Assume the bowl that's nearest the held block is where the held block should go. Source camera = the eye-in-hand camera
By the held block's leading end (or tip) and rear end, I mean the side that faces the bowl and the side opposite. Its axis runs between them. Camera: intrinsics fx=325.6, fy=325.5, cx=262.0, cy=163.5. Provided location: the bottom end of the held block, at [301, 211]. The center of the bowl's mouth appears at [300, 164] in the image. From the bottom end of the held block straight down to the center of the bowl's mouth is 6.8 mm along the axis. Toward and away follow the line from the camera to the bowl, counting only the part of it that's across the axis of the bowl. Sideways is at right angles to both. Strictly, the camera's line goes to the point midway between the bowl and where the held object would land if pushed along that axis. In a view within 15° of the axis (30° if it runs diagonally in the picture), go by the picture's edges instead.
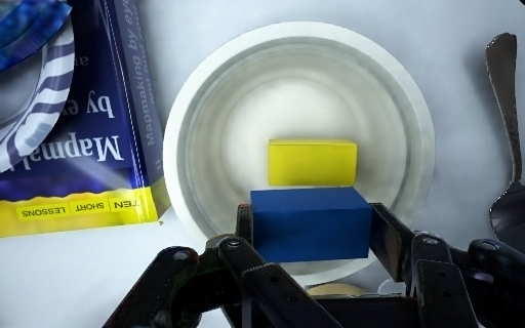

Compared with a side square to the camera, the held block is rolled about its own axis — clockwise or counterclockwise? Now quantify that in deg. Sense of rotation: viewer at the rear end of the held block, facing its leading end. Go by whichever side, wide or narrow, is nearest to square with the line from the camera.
Clockwise, 23 deg

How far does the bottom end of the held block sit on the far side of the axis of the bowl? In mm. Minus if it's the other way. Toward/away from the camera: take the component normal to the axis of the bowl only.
24

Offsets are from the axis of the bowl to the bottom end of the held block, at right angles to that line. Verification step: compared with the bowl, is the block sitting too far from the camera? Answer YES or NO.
YES

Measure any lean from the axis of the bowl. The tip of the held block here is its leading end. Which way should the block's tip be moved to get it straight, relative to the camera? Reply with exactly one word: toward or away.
away

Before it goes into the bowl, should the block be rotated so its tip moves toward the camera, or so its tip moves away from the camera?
It should be rotated so its tip moves away from the camera.
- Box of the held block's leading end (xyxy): [250, 186, 353, 235]
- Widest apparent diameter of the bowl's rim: 244 px
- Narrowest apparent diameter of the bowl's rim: 234 px
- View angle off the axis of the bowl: 14 deg
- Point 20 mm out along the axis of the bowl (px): [304, 172]
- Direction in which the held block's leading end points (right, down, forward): [-0.07, -0.29, 0.95]
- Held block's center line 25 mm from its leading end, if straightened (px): [308, 229]
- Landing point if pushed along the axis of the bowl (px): [300, 207]
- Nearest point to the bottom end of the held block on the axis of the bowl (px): [301, 166]
